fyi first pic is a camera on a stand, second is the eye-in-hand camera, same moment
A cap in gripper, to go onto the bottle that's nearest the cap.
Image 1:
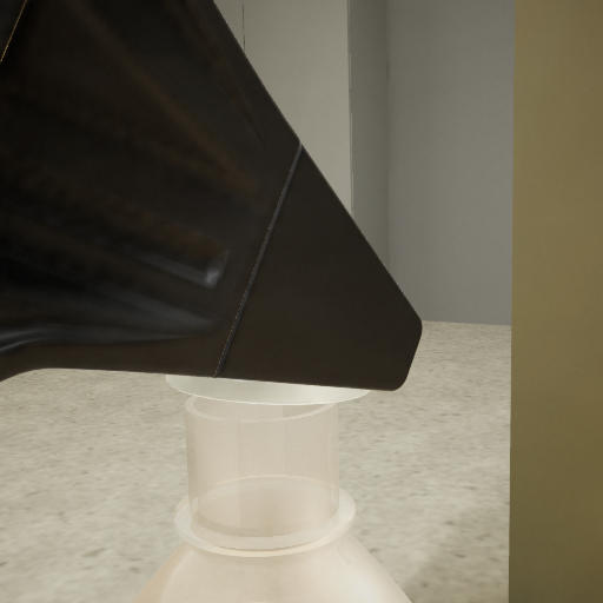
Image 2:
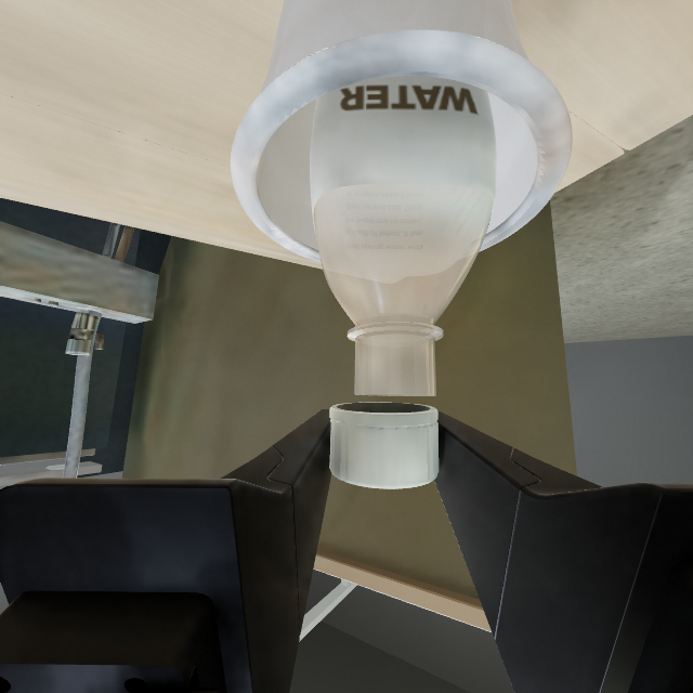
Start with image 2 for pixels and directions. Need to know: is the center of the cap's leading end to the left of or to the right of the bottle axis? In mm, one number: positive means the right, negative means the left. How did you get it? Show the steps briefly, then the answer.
Leading end at (382, 406), bottle at (394, 395)
Gap along the axis ≈ 3.5 mm
Pushed straight on, it lands at (382, 395)
Its miss has a component of 11.8 px to the left
Scale that way ≈ 3.27 px/mm
Offset = 11.8 / 3.27 = 3.6 mm
Answer: -3.6

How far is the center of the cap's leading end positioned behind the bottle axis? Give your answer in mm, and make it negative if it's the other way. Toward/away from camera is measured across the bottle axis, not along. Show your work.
Image 2: leading end at (382, 406), bottle at (394, 395)
Image 1: leading end at (269, 383), bottle at (261, 399)
Let g be the gap along the axis, d the offset away from image 2's camera, and s the offset to the right in image 2
s ≈ -3.6 mm
In image 2 it looks 3.5 mm out along the axis: 1.0 g + 0.02 d = 3.5
In image 1 it looks 1.4 mm across the axis (right is positive): 0.85 d - 0.53 s = 1.4
Solving: g = 3.5 mm, d = -0.6 mm
Answer: -0.6

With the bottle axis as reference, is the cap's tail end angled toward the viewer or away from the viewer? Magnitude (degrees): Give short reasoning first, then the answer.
If it were straight, the cap would be seen about 91° from end-on
It's seen about 96° from end-on
Its tail end leans 96 - 91 = 5° away from the viewer, so its leading end points toward the viewer
Answer: 5° away

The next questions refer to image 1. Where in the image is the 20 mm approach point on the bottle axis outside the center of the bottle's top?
(256, 277)

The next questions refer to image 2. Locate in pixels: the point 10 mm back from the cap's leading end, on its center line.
(382, 440)

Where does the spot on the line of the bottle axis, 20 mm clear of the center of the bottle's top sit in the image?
(394, 463)

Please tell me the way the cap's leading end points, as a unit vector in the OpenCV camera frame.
[0.01, -1.00, 0.08]

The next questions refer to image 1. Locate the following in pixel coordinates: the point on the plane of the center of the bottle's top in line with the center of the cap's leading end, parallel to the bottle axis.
(270, 404)

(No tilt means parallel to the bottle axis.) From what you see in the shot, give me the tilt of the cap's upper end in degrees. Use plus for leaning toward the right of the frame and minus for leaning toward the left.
5°

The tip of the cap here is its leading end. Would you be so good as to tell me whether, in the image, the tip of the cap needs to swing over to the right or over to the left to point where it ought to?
It needs to swing 5° over to the right.
